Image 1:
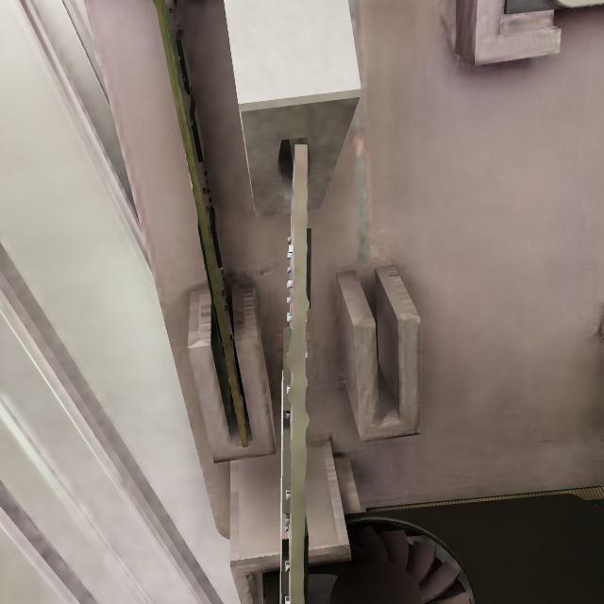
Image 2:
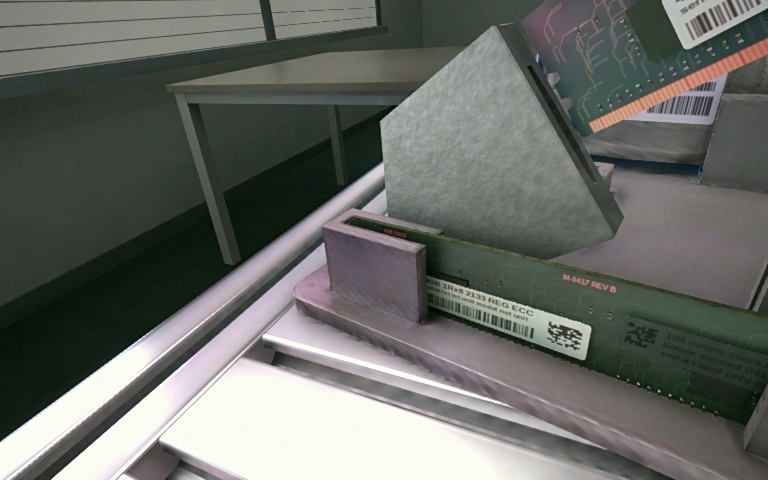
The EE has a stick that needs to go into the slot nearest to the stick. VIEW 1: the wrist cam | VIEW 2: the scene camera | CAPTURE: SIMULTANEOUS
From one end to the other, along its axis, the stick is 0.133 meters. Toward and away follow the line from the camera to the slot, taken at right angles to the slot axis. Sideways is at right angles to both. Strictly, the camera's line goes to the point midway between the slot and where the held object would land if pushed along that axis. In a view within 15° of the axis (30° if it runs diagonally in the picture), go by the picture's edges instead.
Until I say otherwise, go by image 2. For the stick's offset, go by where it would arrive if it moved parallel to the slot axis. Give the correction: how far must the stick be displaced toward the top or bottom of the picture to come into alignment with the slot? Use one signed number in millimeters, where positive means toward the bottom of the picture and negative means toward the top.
+10.3 mm

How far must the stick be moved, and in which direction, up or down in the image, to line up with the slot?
10.3 mm down

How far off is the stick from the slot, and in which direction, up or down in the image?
10.3 mm up

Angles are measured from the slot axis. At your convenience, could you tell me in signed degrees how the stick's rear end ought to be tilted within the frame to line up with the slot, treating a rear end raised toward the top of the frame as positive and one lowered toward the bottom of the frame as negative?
+2°

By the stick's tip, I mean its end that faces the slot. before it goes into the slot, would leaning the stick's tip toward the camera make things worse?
no

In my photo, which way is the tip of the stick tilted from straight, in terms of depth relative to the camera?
Away from the camera

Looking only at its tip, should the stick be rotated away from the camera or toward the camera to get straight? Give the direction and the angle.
Toward the camera, 8°
